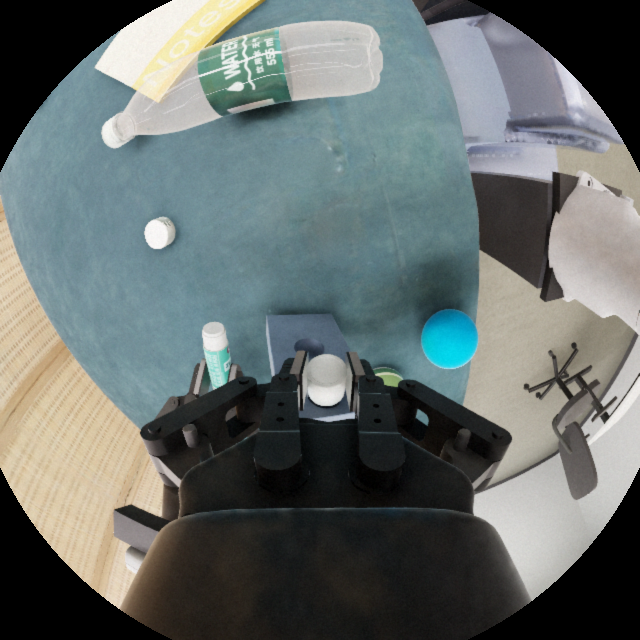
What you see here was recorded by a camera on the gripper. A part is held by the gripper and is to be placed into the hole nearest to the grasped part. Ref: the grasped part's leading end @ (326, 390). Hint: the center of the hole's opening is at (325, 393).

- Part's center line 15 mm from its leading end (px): (326, 378)
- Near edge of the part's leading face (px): (322, 406)
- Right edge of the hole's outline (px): (343, 397)
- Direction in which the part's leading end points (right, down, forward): [0.01, 0.72, 0.69]
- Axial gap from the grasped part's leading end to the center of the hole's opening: 3.3 mm
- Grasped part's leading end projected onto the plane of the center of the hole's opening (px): (325, 393)

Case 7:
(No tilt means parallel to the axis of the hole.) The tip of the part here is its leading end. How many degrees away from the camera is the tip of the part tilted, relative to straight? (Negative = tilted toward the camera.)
12.3°

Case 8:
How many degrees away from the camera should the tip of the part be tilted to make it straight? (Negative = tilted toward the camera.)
-12.3°

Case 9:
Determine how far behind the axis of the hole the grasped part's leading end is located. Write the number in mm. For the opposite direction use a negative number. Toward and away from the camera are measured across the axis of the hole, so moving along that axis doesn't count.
0.6

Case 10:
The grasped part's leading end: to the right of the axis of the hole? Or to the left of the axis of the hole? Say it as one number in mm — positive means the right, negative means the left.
0.2

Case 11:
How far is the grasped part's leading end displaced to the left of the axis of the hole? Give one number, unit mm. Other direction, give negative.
-0.2

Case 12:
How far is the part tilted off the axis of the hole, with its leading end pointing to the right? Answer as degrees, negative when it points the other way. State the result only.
5.6

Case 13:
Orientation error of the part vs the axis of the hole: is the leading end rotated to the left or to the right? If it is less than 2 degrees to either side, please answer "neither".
Right
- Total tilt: 13.5 degrees
